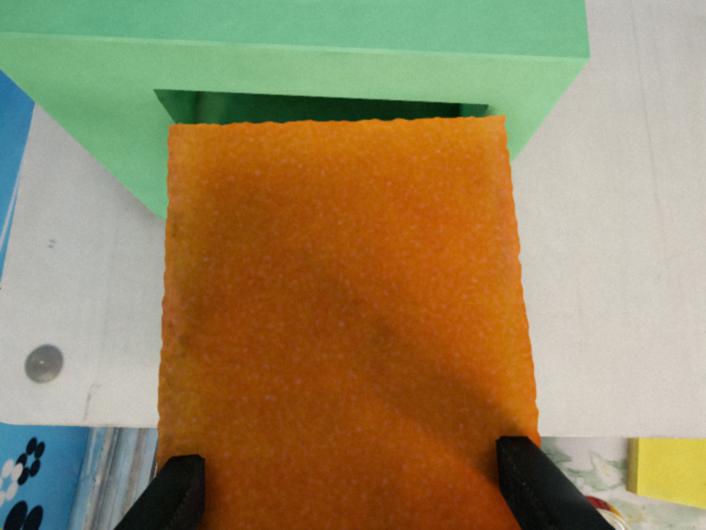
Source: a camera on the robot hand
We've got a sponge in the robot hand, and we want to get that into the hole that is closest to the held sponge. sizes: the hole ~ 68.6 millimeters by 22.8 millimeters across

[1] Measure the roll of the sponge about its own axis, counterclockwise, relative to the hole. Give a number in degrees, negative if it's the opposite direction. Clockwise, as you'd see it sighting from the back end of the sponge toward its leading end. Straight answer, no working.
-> 0.2
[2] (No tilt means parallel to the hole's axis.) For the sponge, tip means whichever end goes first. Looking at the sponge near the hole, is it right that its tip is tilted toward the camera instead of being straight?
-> Yes
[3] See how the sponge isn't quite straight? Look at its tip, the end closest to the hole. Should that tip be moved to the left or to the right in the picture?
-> Right
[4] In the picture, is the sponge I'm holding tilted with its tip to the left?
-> Yes
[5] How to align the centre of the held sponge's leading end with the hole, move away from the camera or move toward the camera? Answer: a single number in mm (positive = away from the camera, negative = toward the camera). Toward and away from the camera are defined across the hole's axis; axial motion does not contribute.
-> 2.1
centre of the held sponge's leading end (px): x=338, y=139
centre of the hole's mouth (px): x=323, y=125
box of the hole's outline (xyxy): [152, 88, 489, 155]
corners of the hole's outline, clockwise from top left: x=152, y=88, x=489, y=103, x=463, y=155, x=186, y=143
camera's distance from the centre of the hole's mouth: 11.6 cm
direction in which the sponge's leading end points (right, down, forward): [-0.04, -0.99, 0.16]
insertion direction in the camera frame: [0.04, -0.97, 0.25]
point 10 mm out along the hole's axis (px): x=321, y=166
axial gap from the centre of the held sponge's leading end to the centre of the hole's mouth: 4.4 mm
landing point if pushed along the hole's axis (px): x=339, y=122
